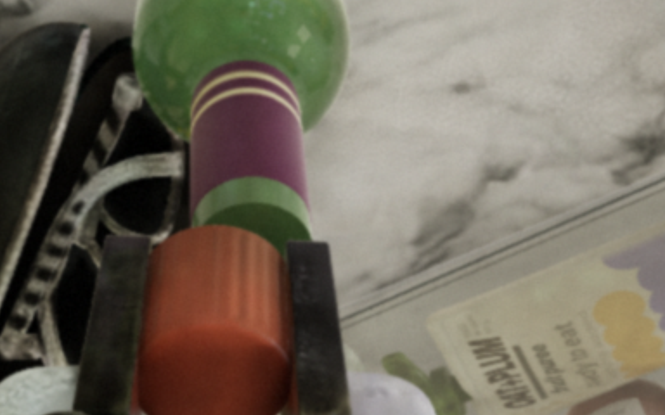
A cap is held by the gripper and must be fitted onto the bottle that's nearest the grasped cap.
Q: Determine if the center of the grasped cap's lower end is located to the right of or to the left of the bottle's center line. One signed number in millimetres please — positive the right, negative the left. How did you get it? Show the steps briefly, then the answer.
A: Leading end at (215, 283), bottle at (252, 252)
Gap along the axis ≈ 10.2 mm
Pushed straight on, it lands at (215, 244)
Its miss has a component of 37.0 px to the left
Scale that way ≈ 5.97 px/mm
Offset = 37.0 / 5.97 = 6.2 mm
Final answer: -6.2
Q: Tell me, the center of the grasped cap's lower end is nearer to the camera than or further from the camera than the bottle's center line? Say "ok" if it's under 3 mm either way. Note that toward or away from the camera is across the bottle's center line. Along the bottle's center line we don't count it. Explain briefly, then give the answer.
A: Leading end at (215, 283), bottle at (252, 252)
Gap along the axis ≈ 10.2 mm
Pushed straight on, it lands at (215, 244)
Its miss has a component of 9.7 px nearer to the camera
Scale that way ≈ 4.75 px/mm
Offset = 9.7 / 4.75 = 2.0 mm
Final answer: ok
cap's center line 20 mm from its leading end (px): (212, 376)
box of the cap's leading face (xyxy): [140, 223, 290, 339]
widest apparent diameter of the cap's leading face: 151 px
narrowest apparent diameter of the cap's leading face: 115 px
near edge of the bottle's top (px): (251, 202)
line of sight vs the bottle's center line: 38°
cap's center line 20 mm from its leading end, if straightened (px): (215, 374)
